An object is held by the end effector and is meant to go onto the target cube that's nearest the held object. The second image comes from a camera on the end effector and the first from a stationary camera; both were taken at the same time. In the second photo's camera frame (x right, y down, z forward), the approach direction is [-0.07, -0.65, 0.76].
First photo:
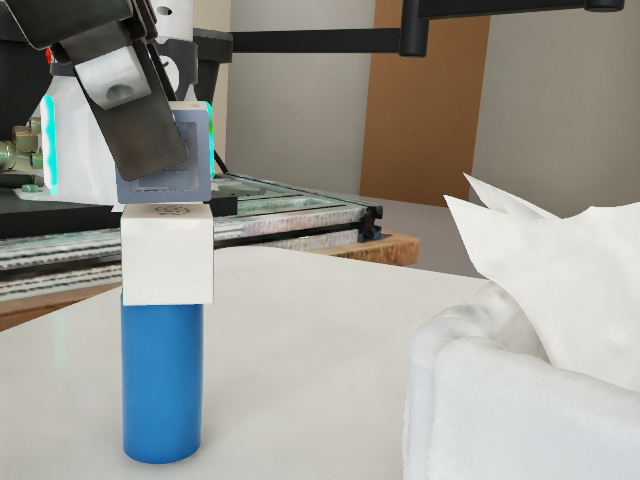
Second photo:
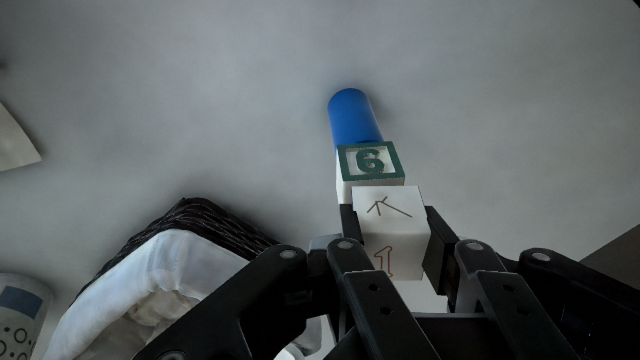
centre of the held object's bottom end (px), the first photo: x=166, y=192
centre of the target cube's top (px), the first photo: x=168, y=210
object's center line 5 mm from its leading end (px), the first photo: x=165, y=178
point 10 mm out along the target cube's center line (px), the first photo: x=168, y=181
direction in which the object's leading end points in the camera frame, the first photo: [-0.02, 0.96, 0.29]
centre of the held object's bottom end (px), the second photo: x=381, y=209
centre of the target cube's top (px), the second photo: x=372, y=202
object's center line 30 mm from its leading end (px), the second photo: x=391, y=258
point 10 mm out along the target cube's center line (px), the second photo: x=376, y=217
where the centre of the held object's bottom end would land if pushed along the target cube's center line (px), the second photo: x=379, y=201
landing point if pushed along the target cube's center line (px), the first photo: x=166, y=208
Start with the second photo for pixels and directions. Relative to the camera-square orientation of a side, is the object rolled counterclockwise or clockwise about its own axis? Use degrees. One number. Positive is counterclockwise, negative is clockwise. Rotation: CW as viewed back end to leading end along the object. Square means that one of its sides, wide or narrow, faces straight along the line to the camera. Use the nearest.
-13.2
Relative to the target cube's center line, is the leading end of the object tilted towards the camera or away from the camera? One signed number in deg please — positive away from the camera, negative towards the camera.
+4.3
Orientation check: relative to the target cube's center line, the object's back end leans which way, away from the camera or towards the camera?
towards
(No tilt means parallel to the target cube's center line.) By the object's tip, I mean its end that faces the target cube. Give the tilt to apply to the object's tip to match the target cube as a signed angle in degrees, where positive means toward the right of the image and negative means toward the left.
-2.9°
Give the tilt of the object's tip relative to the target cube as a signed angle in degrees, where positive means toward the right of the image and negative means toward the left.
+2.9°
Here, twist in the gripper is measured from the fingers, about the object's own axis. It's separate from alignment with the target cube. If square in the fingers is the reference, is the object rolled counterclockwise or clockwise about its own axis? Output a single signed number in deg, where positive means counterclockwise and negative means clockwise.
+2.1
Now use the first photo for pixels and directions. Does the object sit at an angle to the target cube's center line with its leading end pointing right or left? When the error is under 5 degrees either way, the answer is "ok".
ok
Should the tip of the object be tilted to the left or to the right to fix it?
The tip should be tilted to the left.
